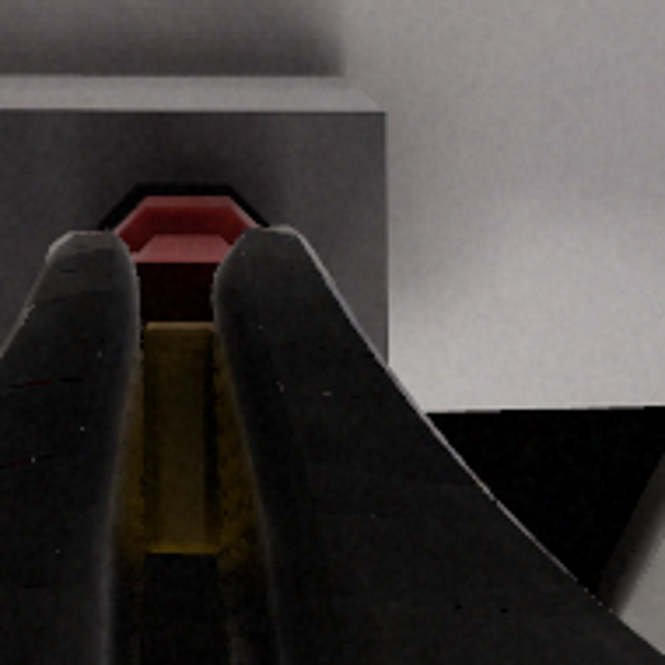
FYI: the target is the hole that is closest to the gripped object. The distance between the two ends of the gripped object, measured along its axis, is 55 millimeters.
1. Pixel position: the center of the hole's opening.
[183, 292]

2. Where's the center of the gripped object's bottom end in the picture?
[189, 293]

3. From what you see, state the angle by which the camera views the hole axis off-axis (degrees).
12°

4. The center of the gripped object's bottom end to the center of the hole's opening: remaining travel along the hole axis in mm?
Hard to tell from nearly end-on: roughly 0 to 6 mm. A side view would settle it.

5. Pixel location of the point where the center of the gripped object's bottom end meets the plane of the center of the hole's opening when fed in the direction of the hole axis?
[189, 287]

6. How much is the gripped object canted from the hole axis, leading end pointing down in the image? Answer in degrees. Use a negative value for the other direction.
1

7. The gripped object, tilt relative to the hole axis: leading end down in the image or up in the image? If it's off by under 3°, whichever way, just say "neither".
neither

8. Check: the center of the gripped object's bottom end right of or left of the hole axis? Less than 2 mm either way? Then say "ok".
ok

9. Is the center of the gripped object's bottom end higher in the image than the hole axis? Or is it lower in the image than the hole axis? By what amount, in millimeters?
higher, 0.6 mm
